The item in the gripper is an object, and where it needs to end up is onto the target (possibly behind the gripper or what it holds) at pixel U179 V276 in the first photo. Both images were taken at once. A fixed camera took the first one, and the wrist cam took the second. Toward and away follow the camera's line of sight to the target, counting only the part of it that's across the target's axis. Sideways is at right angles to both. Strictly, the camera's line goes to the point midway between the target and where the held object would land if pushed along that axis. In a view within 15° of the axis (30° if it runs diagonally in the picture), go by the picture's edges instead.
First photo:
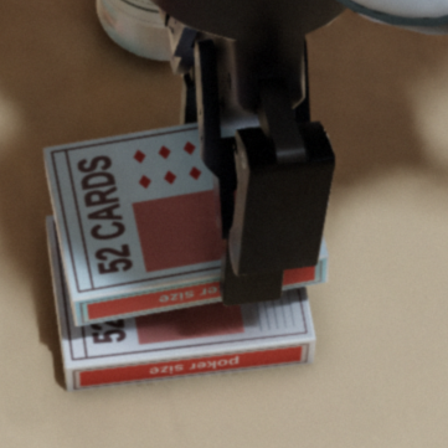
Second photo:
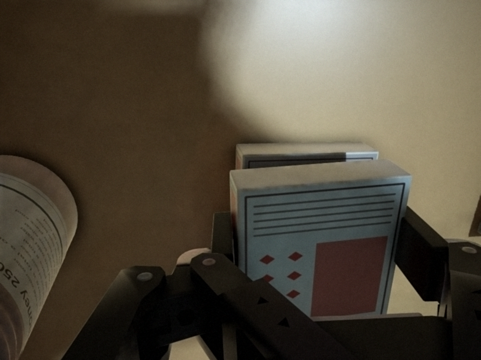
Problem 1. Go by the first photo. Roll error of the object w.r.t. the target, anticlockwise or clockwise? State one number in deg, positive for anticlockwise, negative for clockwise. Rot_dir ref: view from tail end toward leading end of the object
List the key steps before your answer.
Across its leading end, its midline runs from [60, 250] to [308, 207]
Matched to the target, that would run from [59, 245] to [309, 212]
So it's rolled about 3° anticlockwise
Answer: 3

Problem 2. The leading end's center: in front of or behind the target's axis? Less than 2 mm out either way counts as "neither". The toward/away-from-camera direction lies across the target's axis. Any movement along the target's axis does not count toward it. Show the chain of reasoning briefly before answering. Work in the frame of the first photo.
The first photo: leading end at [185, 228], target at [179, 276]
The second photo: leading end at [304, 258], target at [304, 240]
Let g be the gap along the axis, d the offset away from the first photo's camera, and s the offset to the right in the first photo
s ≈ 1.9 mm
In the first photo it looks 17.1 mm out along the axis: 0.53 g + 0.85 d = 17.1
In the second photo it looks 6.8 mm out along the axis: 0.58 g - 0.54 d - 0.6 s = 6.8
Solving: g = 20.5 mm, d = 7.3 mm
Answer: behind

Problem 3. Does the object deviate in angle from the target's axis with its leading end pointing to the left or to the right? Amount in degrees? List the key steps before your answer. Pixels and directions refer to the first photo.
Leading end at [185, 228]
10 mm back along its center line: [184, 213]
If it were straight, that would be at [185, 213]
The difference has a component of 1.2 px to the left
At about 2.84 px/mm, that's 1.2 / 2.84 = 0.4 mm
Its tail end leans asin(0.4 / 10) = 2° that way, so its leading end points to the right
Answer: 2 degrees right

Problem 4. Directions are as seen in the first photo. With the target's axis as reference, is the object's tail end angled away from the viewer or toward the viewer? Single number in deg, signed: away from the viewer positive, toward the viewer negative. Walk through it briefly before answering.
Leading end at [185, 228]
10 mm back along its center line: [184, 213]
If it were straight, that would be at [185, 213]
The difference has a component of 0.1 px toward the viewer
At about 2.37 px/mm, that's 0.1 / 2.37 = 0.0 mm
Its tail end leans asin(0.0 / 10) = 0° that way
Answer: 0
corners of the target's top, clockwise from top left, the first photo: [44, 214], [288, 188], [317, 339], [64, 369]
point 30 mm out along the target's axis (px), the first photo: [180, 231]
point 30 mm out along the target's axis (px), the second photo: [327, 275]
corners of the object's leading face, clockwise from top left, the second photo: [229, 169], [388, 157], [362, 325], [233, 344]
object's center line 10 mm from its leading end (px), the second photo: [312, 272]
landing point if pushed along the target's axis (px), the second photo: [291, 235]
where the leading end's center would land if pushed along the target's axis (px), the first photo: [184, 259]

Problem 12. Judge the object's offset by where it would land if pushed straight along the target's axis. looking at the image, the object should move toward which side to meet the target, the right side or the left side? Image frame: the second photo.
the right side

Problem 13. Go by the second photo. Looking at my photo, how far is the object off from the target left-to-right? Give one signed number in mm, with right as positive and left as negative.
-4.4 mm
